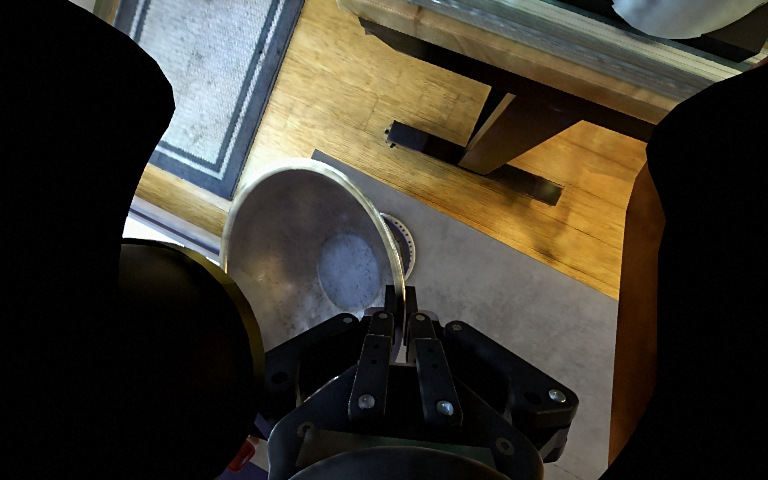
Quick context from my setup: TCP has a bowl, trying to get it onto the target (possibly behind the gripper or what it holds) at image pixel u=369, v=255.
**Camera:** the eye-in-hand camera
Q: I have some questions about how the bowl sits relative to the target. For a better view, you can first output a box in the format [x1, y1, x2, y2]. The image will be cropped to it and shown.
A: [260, 190, 440, 370]
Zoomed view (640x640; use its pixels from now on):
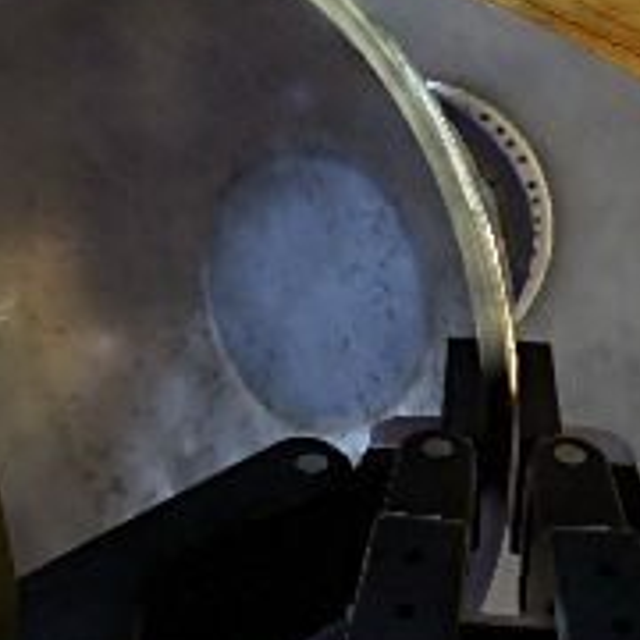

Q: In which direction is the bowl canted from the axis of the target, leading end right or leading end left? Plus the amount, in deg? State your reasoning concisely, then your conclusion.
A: Leading end at (308, 282)
50 mm back along its center line: (187, 316)
If it were straight, that would be at (258, 322)
The difference has a component of 76.6 px left
At about 3.94 px/mm, that's 76.6 / 3.94 = 19.4 mm
Its tail end leans asin(19.4 / 50) = 23° that way, so its leading end points right
Answer: right, 23 degrees

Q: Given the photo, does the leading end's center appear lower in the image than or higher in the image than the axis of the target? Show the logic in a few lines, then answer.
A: Leading end at (308, 282), target at (387, 234)
Gap along the axis ≈ 34.9 mm
Pushed straight on, it lands at (334, 261)
Its miss has a component of 27.7 px down in the image
Scale that way ≈ 3.0 px/mm
Offset = 27.7 / 3.0 = 9.2 mm
Answer: lower

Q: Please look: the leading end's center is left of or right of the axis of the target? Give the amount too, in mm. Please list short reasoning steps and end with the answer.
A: Leading end at (308, 282), target at (387, 234)
Gap along the axis ≈ 34.9 mm
Pushed straight on, it lands at (334, 261)
Its miss has a component of 53.3 px left
Scale that way ≈ 2.99 px/mm
Offset = 53.3 / 2.99 = 17.8 mm
Answer: left, 17.8 mm

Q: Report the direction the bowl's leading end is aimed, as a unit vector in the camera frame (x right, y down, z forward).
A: [0.49, -0.08, 0.87]

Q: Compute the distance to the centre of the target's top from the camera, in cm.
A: 31.6 cm

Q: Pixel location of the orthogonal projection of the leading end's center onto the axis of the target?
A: (368, 252)
